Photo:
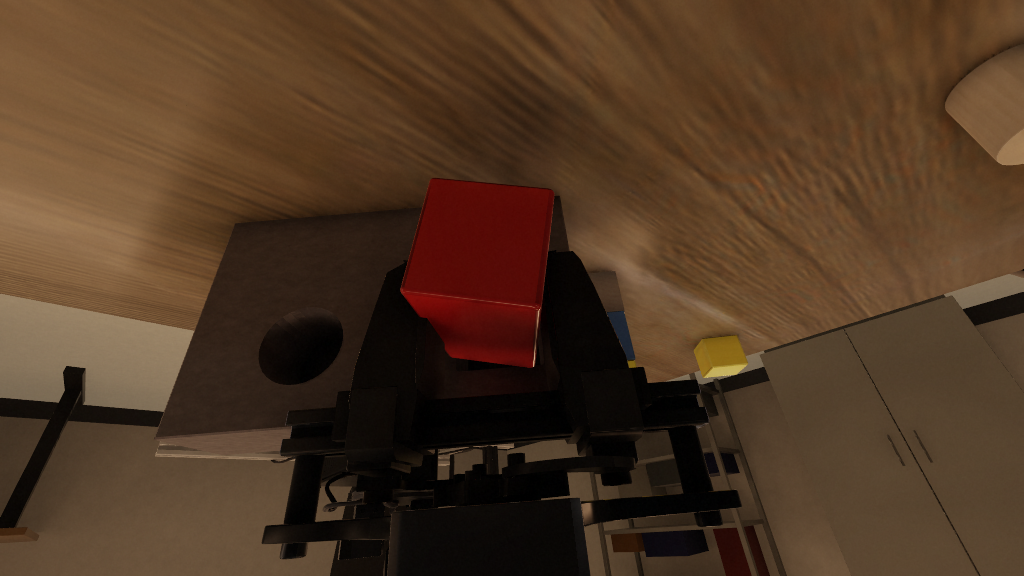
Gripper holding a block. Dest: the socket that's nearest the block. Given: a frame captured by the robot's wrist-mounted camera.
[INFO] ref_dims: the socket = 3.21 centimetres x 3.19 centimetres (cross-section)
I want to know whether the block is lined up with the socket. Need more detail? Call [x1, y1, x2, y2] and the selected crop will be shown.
[360, 140, 680, 460]
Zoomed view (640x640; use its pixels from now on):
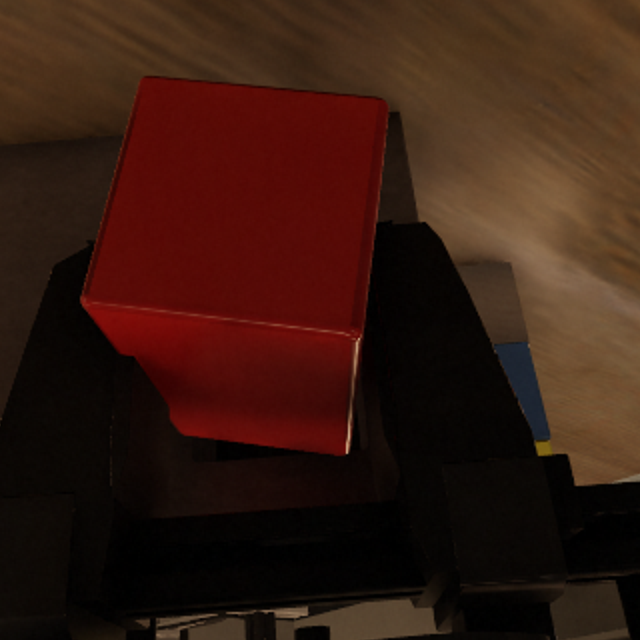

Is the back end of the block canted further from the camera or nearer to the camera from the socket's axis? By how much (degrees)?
7.8 degrees nearer

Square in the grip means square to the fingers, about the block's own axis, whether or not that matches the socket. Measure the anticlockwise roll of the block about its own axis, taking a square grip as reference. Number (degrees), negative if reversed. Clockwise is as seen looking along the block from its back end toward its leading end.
-12.1

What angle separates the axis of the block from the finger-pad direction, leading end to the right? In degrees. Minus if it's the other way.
0.1

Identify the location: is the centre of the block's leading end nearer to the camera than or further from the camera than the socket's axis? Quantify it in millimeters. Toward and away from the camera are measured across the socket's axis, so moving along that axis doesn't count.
0.5 mm nearer

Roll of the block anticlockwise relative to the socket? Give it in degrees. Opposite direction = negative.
-12.2

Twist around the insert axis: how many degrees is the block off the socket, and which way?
12.2°, clockwise

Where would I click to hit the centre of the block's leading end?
[275, 363]

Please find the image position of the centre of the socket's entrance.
[276, 375]

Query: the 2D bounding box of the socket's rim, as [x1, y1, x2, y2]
[192, 296, 369, 463]

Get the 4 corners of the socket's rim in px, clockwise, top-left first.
[193, 309], [352, 296], [369, 449], [192, 463]

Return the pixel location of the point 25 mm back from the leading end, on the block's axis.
[265, 313]

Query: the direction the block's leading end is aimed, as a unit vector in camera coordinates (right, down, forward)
[0.03, 0.39, 0.92]

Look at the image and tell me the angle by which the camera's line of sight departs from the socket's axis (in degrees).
25.5

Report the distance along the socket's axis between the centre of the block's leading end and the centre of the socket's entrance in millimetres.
6.0 mm

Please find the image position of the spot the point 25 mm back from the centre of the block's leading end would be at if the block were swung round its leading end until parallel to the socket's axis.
[262, 293]

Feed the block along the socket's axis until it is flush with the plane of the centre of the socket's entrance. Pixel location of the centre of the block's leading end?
[278, 377]
